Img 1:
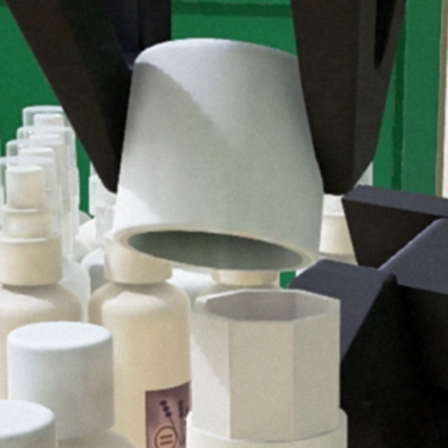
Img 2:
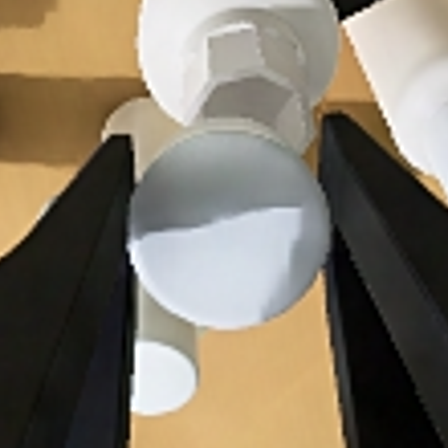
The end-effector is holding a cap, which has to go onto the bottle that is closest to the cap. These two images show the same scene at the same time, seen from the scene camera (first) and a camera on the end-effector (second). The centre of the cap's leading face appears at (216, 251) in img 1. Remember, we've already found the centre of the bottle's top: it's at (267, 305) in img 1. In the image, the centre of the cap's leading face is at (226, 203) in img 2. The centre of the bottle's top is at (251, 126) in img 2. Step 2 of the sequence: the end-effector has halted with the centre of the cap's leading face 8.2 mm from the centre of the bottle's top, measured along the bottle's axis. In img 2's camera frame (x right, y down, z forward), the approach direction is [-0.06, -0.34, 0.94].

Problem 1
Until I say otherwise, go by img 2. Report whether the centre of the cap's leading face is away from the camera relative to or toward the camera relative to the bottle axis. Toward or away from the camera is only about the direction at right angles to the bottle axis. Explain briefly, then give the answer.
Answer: Img 2: leading end at (226, 203), bottle at (251, 126)
Img 1: leading end at (216, 251), bottle at (267, 305)
Let g be the gap along the axis, d the offset away from img 2's camera, and s the offset to the right in img 2
s ≈ -4.8 mm
In img 2 it looks 10.4 mm out along the axis: 0.47 g + 0.88 d + 0.03 s = 10.4
In img 1 it looks 6.5 mm out along the axis: 0.97 g - 0.23 d - 0.05 s = 6.5
Solving: g = 8.2 mm, d = 7.6 mm
Final answer: Away
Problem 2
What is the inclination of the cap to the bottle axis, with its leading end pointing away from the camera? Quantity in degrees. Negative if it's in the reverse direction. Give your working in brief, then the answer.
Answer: If it were straight, the cap would be seen about 33° from end-on
It's seen about 9° from end-on
Its rear end leans 33 - 9 = 24° toward the camera, so its leading end points away from the camera
Final answer: +24
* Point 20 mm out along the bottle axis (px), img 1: (268, 148)
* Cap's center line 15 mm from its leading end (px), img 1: (228, 132)
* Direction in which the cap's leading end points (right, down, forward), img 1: [-0.08, 0.99, -0.13]
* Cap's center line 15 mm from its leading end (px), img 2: (227, 221)
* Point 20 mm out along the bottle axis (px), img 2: (262, 198)
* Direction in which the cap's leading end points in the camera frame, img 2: [-0.03, 0.07, 1.00]
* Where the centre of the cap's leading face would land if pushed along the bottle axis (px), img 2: (224, 174)
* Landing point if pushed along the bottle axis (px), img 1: (216, 316)
